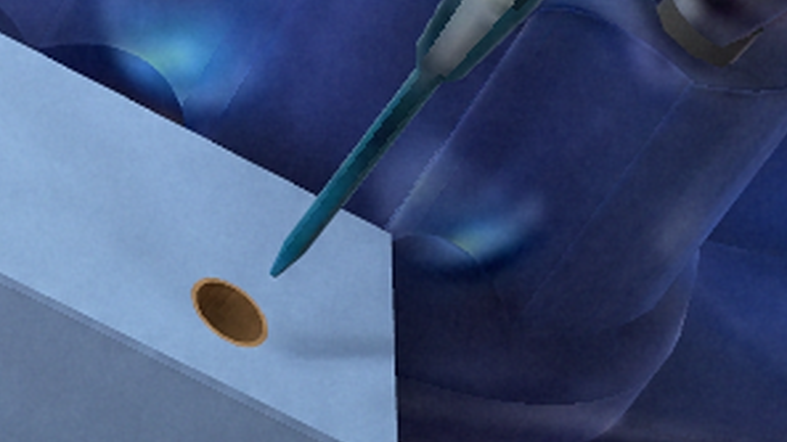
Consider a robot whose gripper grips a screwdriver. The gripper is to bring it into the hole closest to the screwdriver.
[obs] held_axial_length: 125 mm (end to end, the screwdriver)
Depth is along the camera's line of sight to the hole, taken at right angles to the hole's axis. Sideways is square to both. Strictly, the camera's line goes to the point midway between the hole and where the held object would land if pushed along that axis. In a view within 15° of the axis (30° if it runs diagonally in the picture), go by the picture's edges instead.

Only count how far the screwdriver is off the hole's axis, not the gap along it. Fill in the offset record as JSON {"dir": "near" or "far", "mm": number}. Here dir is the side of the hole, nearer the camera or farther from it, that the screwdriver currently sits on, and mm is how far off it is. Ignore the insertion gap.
{"dir": "near", "mm": 3.6}
